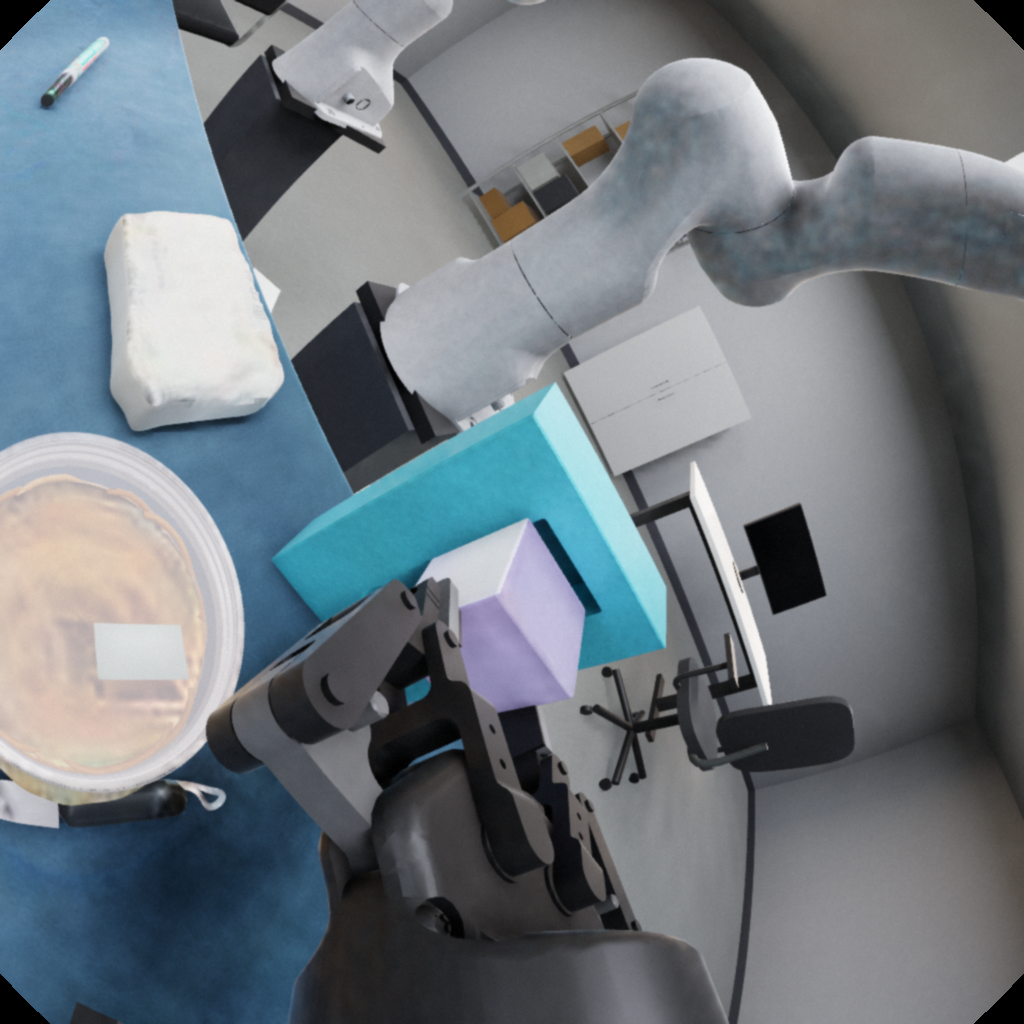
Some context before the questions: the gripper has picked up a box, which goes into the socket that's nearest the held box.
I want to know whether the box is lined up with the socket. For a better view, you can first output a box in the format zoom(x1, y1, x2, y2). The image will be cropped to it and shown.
zoom(380, 460, 670, 750)
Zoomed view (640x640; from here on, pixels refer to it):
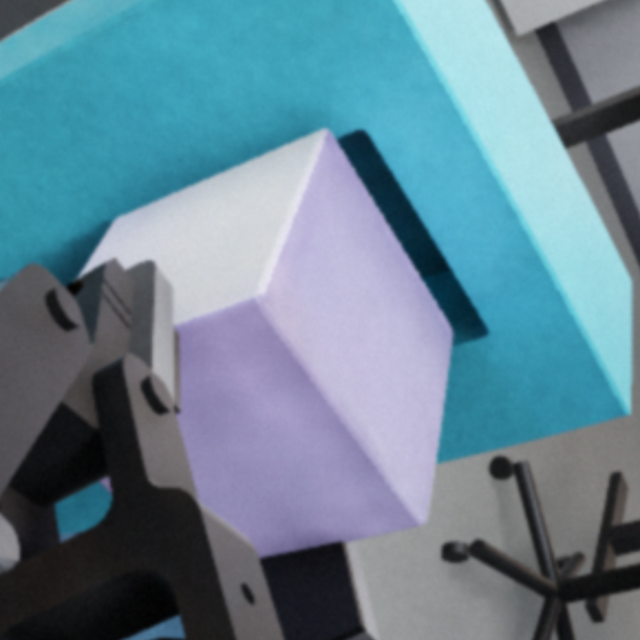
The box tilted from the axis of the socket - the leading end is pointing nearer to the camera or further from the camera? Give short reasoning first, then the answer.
If it were straight, the box would be seen about 42° from end-on
It's seen about 39° from end-on
Its back end leans 42 - 39 = 3° nearer to the camera, so its leading end points further from the camera
Answer: Further
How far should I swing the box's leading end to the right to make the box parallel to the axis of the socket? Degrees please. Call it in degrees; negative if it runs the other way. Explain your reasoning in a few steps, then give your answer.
Leading end at [283, 273]
50 mm back along its center line: [215, 456]
If it were straight, that would be at [203, 460]
The difference has a component of 10.0 px to the right
At about 6.23 px/mm, that's 10.0 / 6.23 = 1.6 mm
Its back end leans asin(1.6 / 50) = 2° that way, so its leading end points to the left
Answer: +2
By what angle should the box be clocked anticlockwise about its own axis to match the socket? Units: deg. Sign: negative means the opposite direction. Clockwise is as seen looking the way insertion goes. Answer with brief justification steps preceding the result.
Across its leading end, its midline runs from [214, 173] to [346, 363]
Matched to the socket, that would run from [214, 173] to [346, 363]
So it's rolled about 0°
Answer: 0
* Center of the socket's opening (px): [318, 275]
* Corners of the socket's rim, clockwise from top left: [147, 214], [364, 127], [491, 334], [281, 394]
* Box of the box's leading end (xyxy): [114, 123, 455, 394]
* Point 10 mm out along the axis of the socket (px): [306, 307]
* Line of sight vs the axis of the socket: 41 degrees
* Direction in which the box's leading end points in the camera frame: [0.21, -0.47, 0.86]
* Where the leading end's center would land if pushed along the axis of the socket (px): [286, 266]
